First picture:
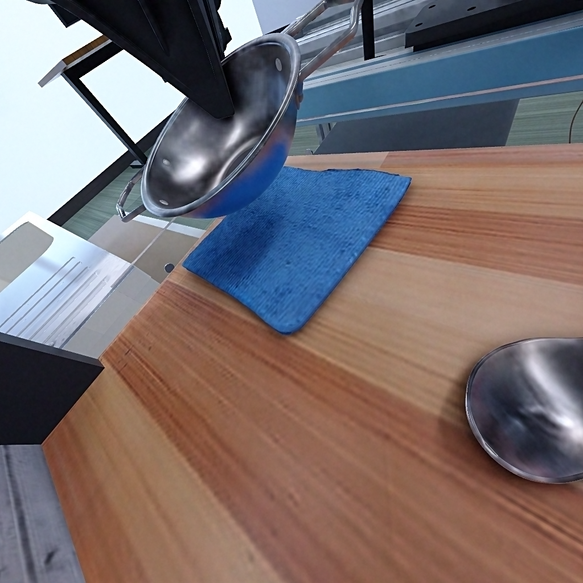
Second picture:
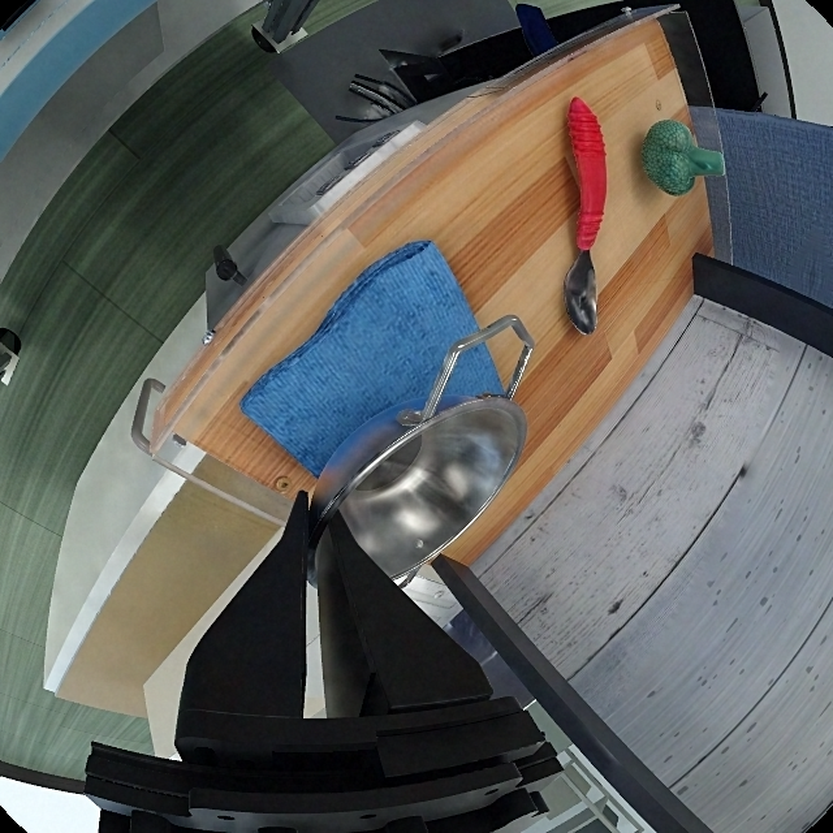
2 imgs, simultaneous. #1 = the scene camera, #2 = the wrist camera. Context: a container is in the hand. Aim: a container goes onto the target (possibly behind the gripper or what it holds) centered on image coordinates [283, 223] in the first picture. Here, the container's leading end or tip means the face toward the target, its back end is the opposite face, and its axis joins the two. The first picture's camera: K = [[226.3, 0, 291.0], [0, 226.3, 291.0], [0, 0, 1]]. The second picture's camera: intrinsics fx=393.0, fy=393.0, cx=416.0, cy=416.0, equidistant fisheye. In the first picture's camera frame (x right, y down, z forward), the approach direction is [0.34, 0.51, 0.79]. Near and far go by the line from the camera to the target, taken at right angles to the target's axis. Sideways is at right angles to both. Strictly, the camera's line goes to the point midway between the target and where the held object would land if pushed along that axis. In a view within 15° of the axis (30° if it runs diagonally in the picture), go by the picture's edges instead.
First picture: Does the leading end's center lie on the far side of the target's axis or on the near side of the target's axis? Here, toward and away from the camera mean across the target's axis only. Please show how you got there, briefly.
The first picture: leading end at (246, 172), target at (283, 223)
The second picture: leading end at (384, 458), target at (400, 404)
Let g be the gap along the axis, d the offset away from the first picture's camera, and s the offset to the right in the first picture
s ≈ -5.0 mm
In the first picture it looks 34.2 mm out along the axis: 0.8 g + 0.6 d + 0.01 s = 34.2
In the second picture it looks 10.0 mm out along the axis: 0.63 g - 0.48 d - 0.61 s = 10.0
Solving: g = 27.0 mm, d = 21.0 mm
Final answer: Far side
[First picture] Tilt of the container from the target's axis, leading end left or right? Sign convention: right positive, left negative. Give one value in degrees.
12
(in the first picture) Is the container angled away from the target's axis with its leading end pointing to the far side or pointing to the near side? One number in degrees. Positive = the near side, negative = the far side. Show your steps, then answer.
If it were straight, the container would be seen about 67° from end-on
It's seen about 61° from end-on
Its back end leans 67 - 61 = 6° to the near side, so its leading end points to the far side
Final answer: -6
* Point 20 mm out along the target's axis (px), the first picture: (269, 195)
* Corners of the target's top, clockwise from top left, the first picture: (276, 162), (414, 173), (294, 342), (179, 263)
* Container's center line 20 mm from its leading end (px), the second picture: (414, 493)
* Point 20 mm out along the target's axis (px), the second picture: (422, 424)
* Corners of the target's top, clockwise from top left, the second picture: (230, 408), (433, 236), (516, 402), (378, 527)
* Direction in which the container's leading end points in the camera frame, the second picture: [-0.57, -0.60, 0.56]
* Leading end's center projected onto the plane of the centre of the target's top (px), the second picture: (359, 425)
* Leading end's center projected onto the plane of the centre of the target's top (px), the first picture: (267, 210)
